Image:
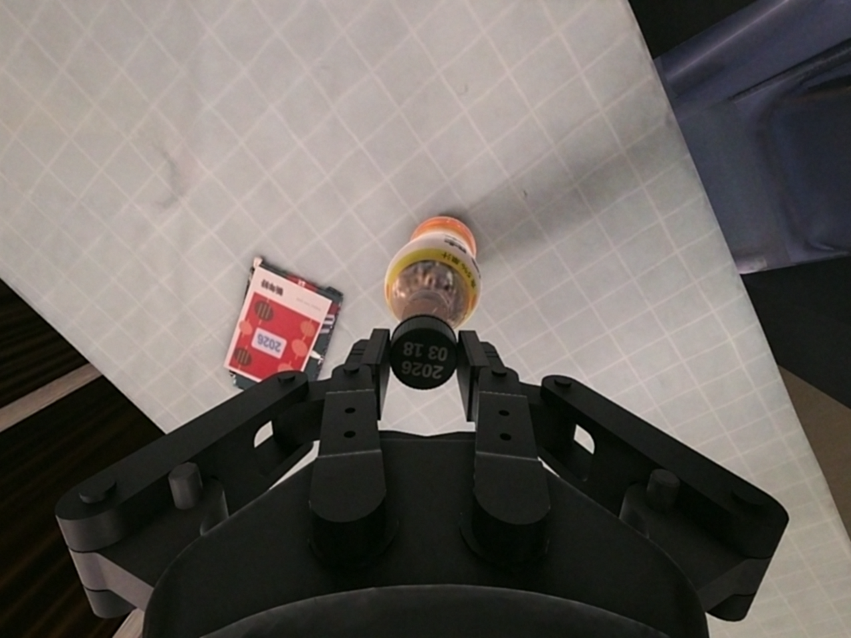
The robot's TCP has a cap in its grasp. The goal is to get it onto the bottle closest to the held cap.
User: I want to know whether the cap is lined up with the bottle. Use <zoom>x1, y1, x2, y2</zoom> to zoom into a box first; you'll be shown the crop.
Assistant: <zoom>360, 280, 490, 410</zoom>
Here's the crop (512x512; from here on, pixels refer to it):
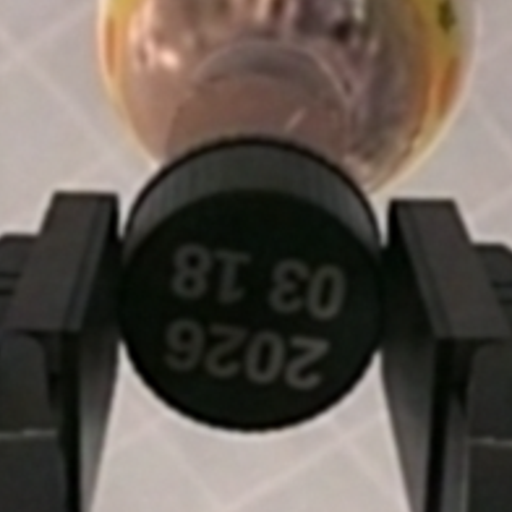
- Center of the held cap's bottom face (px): x=251, y=256
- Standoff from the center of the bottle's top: 34 mm
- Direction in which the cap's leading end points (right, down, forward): [-0.01, -0.33, 0.94]

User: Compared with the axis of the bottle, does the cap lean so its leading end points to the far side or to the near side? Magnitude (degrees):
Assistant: 4 degrees to the far side

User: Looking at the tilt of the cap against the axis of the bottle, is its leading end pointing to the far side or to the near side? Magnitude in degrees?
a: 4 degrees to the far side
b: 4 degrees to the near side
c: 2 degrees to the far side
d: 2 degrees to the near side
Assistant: a
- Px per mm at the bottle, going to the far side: 6.7
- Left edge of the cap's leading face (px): x=122, y=230

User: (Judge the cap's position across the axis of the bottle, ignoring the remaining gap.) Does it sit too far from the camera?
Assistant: No.

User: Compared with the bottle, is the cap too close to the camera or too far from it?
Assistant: Too close
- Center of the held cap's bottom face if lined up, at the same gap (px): x=226, y=272
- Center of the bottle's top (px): x=253, y=163

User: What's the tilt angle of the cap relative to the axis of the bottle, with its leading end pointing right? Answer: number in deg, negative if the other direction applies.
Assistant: -5

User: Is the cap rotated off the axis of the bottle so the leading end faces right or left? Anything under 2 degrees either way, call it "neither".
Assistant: Left
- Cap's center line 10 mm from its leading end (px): x=251, y=292
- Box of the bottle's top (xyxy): [164, 78, 343, 244]
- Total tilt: 6 degrees
